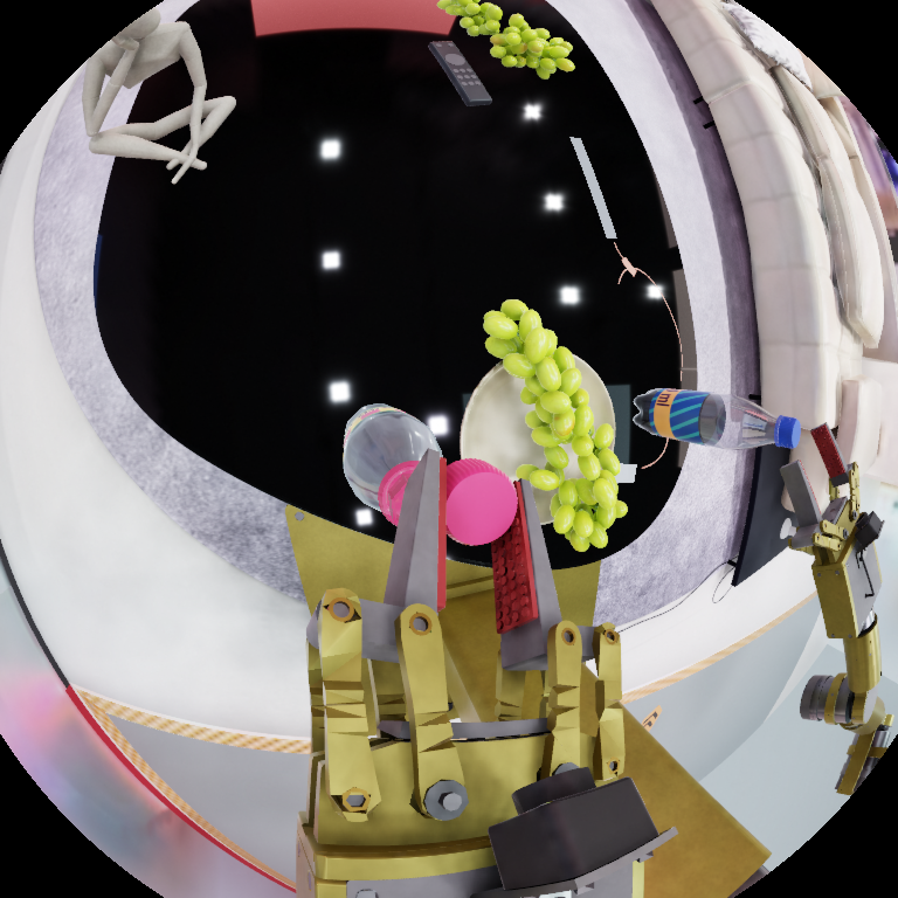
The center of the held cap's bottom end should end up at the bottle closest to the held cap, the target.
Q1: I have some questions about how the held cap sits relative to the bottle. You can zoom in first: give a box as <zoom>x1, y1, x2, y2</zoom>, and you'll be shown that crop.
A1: <zoom>350, 360, 570, 580</zoom>
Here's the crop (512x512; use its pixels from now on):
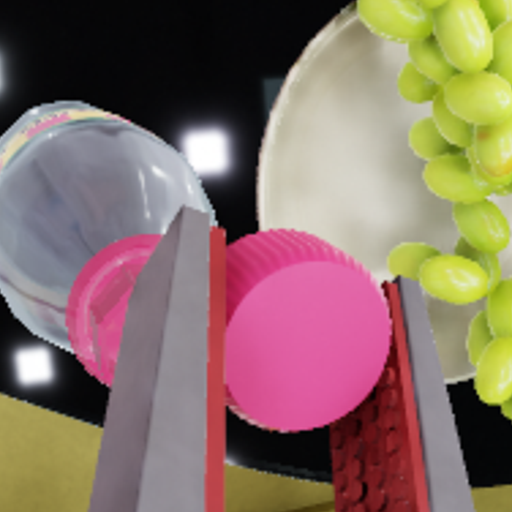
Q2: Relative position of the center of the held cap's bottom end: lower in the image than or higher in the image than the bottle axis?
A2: higher
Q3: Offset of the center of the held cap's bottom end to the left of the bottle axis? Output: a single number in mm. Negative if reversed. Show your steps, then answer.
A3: Leading end at (275, 316), bottle at (166, 343)
Gap along the axis ≈ 9.0 mm
Pushed straight on, it lands at (258, 302)
Its miss has a component of 93.0 px to the right
Scale that way ≈ 5.55 px/mm
Offset = 93.0 / 5.55 = 16.8 mm
Answer: -16.8
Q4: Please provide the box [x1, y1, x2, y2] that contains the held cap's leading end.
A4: [186, 227, 357, 400]
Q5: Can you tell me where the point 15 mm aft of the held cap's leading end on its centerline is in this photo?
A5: (306, 346)
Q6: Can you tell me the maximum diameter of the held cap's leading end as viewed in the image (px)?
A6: 181 px
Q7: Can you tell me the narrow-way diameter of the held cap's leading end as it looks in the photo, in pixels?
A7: 162 px
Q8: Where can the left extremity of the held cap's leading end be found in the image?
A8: (186, 324)
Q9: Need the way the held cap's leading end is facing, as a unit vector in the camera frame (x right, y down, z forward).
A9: [-0.27, -0.18, 0.95]
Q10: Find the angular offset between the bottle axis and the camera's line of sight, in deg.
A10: 22°
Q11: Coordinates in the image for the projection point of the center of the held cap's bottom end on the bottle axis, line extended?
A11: (177, 361)
